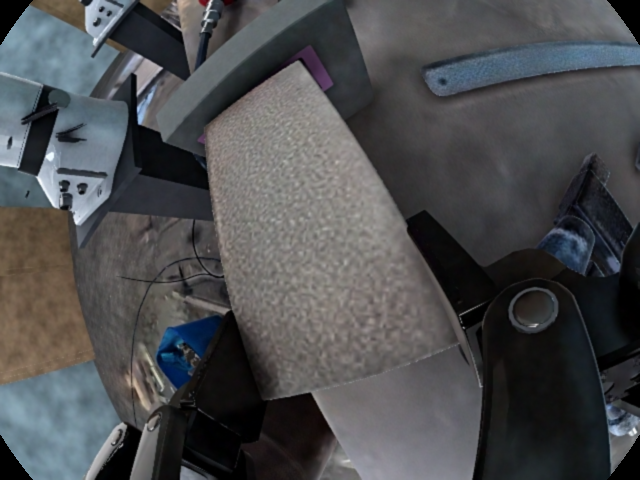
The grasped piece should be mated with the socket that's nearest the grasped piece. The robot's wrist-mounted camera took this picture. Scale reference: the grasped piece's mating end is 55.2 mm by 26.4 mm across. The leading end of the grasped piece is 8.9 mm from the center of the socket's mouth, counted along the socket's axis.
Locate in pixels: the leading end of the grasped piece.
(263, 109)

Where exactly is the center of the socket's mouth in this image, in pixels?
(268, 107)

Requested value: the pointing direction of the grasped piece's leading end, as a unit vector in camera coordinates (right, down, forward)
[-0.31, -0.87, 0.39]

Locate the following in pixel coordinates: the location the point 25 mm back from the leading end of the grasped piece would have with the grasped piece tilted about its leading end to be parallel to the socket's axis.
(287, 144)

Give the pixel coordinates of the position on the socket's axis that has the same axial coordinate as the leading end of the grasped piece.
(275, 117)

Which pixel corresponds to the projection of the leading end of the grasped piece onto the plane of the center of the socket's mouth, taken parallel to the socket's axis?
(256, 98)

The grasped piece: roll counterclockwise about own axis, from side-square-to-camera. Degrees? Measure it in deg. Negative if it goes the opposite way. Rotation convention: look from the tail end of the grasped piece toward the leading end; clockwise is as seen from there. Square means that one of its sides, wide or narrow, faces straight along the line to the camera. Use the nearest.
+21

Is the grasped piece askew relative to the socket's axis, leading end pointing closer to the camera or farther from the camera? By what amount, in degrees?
14 degrees farther

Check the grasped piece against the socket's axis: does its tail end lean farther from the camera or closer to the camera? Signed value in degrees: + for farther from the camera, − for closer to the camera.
-14

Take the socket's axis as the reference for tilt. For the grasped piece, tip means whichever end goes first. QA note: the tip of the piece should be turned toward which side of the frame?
Left

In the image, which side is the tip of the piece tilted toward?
Right

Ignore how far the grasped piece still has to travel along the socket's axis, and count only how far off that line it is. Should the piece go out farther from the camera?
Yes

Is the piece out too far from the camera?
No
